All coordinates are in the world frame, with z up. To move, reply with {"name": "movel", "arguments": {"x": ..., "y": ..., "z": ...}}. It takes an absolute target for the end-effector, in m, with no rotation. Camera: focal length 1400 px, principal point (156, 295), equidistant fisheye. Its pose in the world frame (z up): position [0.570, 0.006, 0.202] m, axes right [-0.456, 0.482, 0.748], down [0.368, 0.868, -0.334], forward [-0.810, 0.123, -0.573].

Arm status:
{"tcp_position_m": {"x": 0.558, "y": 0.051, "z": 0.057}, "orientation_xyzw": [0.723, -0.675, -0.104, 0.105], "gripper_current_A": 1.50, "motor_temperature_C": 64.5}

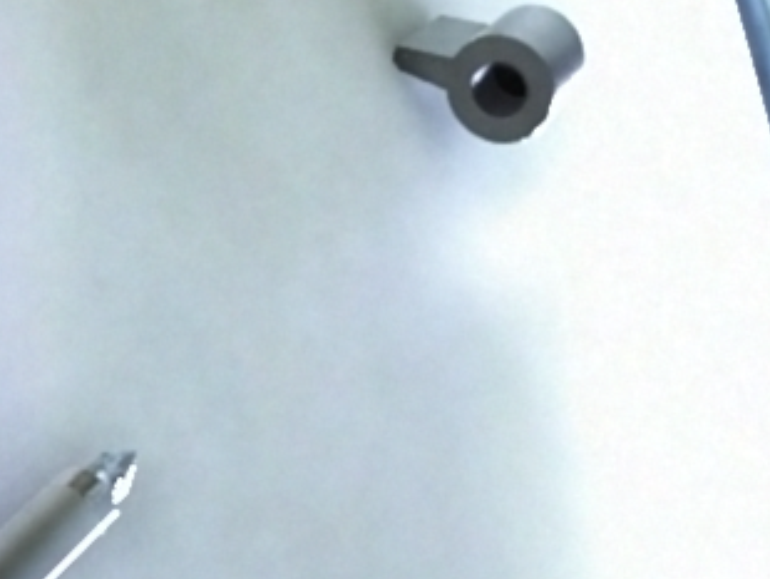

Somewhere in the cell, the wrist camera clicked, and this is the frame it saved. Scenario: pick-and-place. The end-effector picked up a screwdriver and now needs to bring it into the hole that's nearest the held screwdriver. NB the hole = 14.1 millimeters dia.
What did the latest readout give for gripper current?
1.50 A
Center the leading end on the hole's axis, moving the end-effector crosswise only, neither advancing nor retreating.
{"name": "movel", "arguments": {"x": 0.558, "y": 0.048, "z": 0.064}}
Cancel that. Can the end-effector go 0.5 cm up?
{"name": "movel", "arguments": {"x": 0.558, "y": 0.051, "z": 0.062}}
